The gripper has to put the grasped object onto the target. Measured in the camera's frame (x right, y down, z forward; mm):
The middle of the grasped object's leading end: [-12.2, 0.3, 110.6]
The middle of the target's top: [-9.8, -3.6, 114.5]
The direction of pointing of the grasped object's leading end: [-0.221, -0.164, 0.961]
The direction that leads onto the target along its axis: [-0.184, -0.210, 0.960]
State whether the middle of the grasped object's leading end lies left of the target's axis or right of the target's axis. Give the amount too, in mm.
Left, 3.2 mm
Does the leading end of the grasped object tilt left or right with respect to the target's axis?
Left
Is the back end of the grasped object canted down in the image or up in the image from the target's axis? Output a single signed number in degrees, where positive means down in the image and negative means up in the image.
-2.6
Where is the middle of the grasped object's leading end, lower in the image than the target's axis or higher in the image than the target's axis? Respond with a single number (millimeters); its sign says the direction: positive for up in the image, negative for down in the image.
-3.0
